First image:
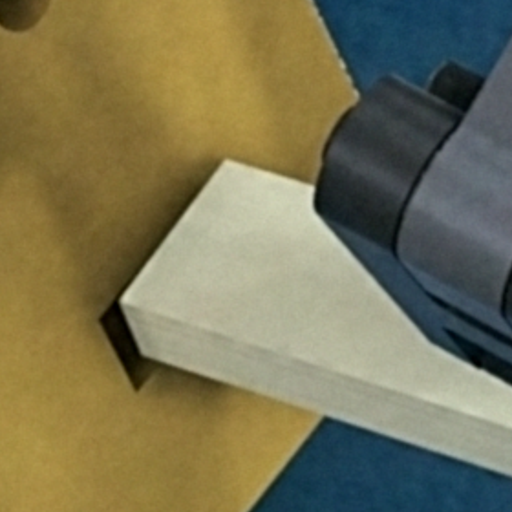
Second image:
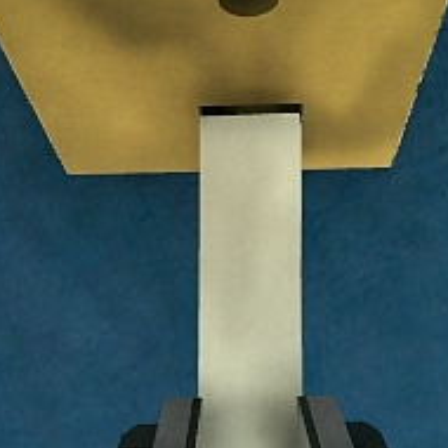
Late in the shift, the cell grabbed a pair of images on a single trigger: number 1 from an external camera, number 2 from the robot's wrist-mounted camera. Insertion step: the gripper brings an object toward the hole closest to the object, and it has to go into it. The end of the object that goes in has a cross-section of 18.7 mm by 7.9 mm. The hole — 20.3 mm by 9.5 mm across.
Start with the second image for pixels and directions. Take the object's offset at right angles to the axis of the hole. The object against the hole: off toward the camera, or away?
toward the camera

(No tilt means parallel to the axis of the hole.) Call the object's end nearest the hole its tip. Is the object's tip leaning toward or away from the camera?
It's leaning toward the camera.

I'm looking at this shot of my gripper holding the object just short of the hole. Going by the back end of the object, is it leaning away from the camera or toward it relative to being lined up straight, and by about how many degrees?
Away from the camera, 11°

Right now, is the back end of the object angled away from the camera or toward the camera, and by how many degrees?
Away from the camera, 11 degrees
